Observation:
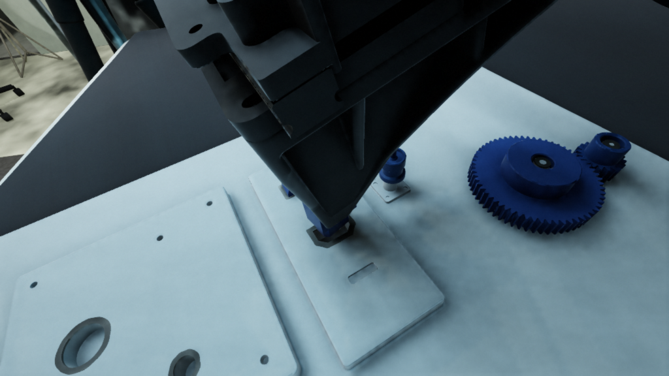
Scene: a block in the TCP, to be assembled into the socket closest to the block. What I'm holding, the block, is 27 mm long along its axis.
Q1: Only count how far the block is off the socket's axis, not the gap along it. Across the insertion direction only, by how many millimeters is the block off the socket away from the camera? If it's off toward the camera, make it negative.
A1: +1.4 mm
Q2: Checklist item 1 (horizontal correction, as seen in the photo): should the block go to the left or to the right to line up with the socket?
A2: Left
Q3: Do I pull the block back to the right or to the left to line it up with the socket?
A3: left
